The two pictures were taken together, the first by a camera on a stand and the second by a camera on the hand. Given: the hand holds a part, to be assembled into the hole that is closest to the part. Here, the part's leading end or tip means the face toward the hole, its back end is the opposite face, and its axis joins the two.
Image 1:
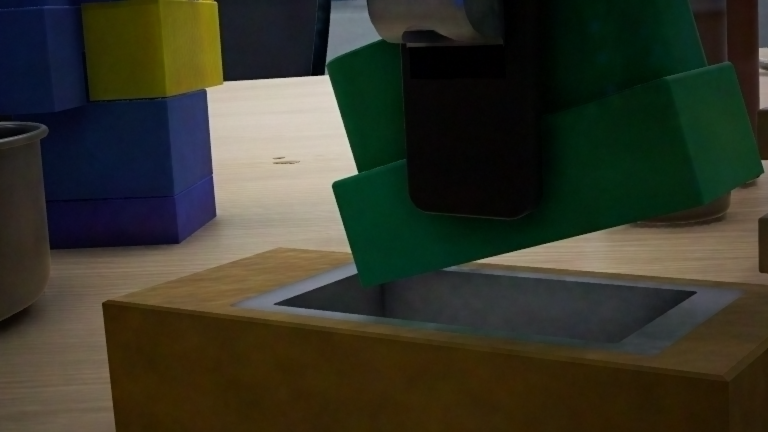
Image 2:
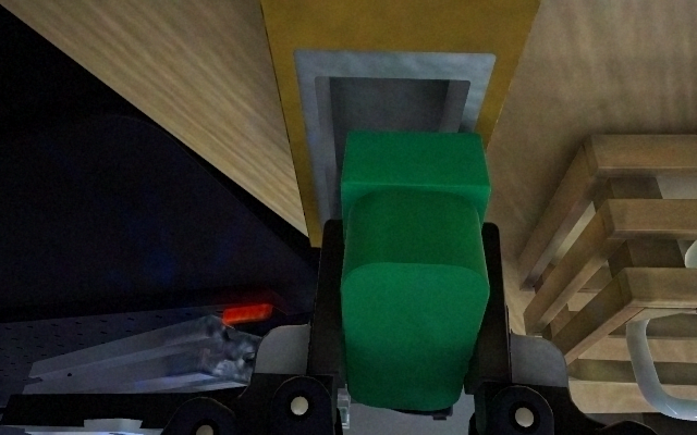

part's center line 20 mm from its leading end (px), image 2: [407, 283]
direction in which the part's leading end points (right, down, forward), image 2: [0.08, -0.71, 0.70]
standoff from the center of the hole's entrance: 11 mm
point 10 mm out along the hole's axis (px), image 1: [476, 240]
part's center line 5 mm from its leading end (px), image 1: [549, 203]
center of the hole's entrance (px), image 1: [479, 298]
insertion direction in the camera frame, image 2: [0.06, -0.87, 0.49]

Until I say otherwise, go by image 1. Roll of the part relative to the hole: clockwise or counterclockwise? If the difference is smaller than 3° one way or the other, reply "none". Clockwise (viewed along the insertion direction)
none

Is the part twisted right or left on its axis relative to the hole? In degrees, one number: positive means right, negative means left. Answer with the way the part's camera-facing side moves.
1.4
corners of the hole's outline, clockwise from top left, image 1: [271, 304], [379, 265], [699, 291], [617, 344]

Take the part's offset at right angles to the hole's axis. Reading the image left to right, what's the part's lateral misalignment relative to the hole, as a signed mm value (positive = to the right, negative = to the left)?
+14 mm

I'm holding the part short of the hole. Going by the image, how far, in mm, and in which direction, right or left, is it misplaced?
14 mm, right
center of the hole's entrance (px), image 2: [385, 167]
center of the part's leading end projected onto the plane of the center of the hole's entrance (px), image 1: [560, 295]

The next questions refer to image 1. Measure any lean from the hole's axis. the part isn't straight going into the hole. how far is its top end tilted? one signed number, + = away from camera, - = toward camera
+6.9°
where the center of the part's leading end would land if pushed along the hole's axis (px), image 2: [406, 192]
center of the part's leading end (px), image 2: [406, 225]
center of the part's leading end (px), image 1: [557, 231]
